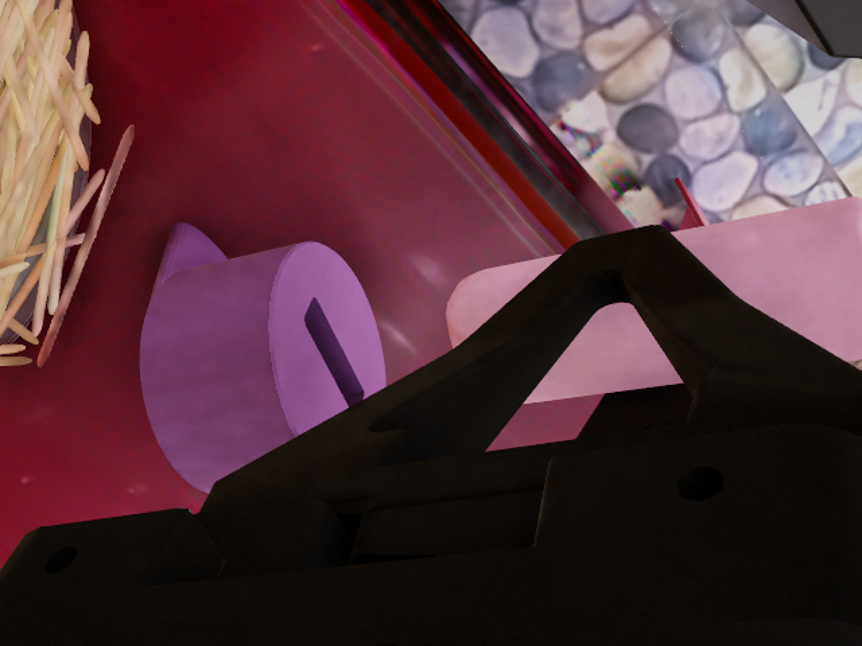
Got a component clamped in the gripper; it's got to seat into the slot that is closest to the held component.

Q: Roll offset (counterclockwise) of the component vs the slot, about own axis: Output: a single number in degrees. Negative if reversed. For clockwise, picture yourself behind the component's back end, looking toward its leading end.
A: -7
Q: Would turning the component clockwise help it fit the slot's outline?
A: No.
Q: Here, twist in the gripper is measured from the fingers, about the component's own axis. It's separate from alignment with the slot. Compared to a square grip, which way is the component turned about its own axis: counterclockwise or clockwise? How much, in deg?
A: 7° clockwise
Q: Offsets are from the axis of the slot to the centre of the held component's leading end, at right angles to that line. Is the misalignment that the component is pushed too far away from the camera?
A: No
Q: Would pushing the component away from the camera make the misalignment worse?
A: No
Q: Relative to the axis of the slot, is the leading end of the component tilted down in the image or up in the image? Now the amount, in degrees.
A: 1° up
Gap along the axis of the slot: 27.3 mm
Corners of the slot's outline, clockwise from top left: (314, 294), (365, 393), (355, 419), (302, 319)
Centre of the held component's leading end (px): (458, 345)
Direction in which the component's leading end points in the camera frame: [-0.89, 0.16, 0.44]
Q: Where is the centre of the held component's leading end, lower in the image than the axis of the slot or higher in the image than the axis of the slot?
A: Lower
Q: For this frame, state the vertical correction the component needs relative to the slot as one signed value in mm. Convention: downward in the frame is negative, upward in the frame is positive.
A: +1.7 mm
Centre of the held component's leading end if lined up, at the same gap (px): (470, 333)
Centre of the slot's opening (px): (335, 358)
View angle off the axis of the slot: 63°
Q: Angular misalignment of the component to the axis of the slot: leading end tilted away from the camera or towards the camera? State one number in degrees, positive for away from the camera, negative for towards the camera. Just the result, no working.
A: 5
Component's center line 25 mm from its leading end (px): (598, 322)
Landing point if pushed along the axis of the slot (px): (318, 370)
